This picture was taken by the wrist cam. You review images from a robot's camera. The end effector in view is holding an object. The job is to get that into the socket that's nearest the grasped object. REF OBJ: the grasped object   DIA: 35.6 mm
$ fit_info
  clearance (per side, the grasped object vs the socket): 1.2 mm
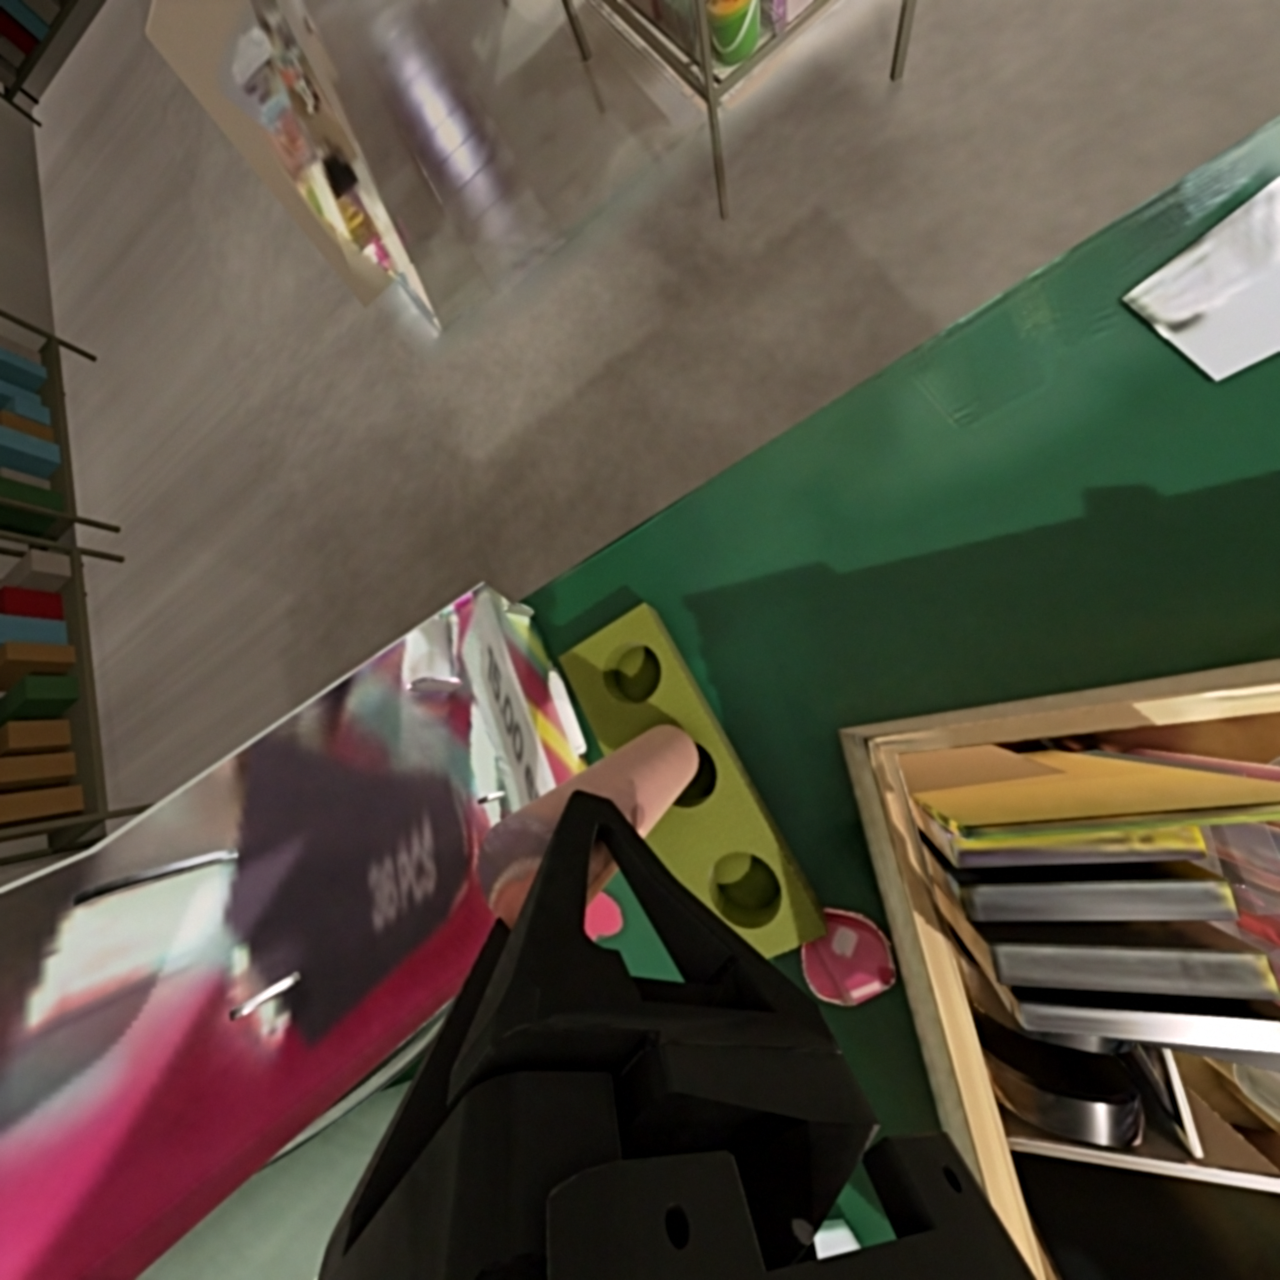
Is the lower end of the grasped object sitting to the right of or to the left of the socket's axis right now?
left
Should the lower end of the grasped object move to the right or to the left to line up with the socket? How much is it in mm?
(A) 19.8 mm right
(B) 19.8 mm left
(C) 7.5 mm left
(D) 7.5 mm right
D
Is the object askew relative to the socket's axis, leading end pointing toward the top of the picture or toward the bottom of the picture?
up
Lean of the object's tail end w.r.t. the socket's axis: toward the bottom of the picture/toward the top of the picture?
down
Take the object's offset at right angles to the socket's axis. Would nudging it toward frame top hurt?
Yes
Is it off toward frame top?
Yes
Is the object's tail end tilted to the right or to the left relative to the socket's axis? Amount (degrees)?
left, 4°
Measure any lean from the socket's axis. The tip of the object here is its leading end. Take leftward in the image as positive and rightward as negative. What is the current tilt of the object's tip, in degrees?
-4°
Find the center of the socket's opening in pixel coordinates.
[683, 773]
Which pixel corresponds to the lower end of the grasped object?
[668, 755]
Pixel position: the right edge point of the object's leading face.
[699, 757]
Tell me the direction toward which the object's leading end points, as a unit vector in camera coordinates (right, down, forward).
[0.38, -0.02, 0.92]
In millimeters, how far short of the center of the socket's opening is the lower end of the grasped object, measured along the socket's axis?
5.2 mm
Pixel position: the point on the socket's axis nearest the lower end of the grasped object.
[681, 774]
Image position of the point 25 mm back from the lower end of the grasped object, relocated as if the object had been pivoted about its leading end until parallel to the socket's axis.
[655, 762]
